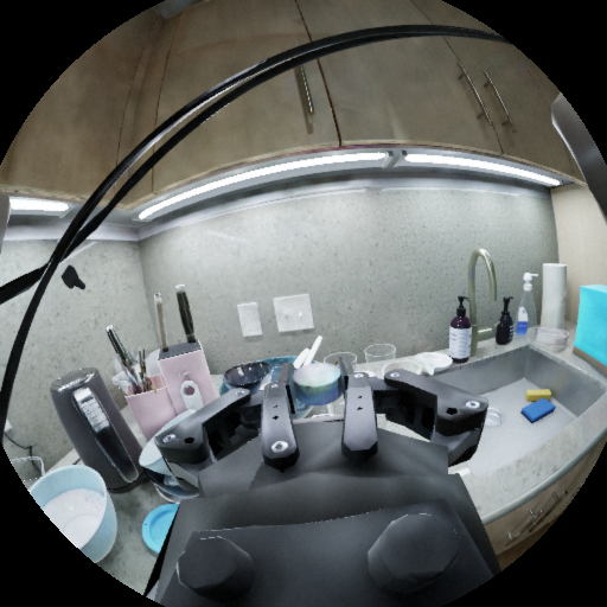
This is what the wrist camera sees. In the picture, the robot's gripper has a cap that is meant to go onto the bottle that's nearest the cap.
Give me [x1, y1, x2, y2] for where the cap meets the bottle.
[270, 340, 390, 460]
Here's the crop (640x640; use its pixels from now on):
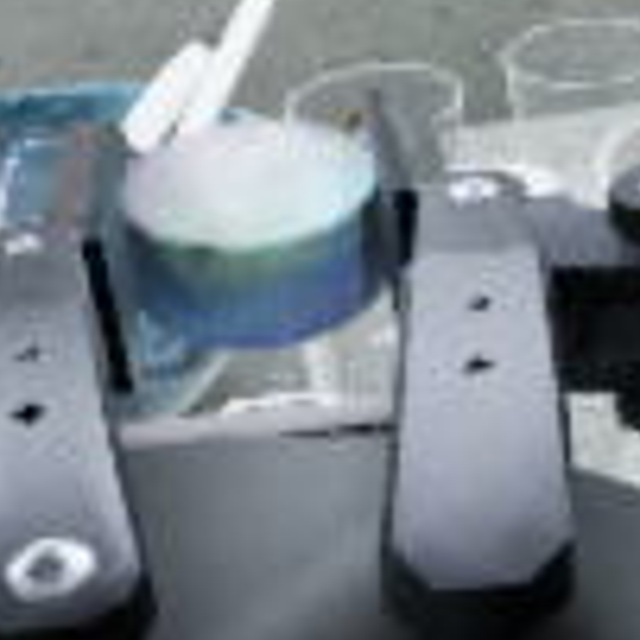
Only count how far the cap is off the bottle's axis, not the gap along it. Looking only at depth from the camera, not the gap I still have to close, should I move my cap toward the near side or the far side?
Toward the near side.
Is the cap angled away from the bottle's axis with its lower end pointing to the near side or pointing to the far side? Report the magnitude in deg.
3° to the far side
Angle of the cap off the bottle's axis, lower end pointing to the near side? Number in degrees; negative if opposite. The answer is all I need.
-3
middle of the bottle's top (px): [282, 455]
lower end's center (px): [261, 273]
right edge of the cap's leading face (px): [389, 255]
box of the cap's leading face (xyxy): [133, 206, 390, 352]
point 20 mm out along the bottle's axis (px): [265, 333]
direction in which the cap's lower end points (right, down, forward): [0.13, 0.97, 0.22]
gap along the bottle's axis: 19.2 mm
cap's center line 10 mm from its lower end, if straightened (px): [252, 209]
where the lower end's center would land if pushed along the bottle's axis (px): [277, 387]
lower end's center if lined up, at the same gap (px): [266, 338]
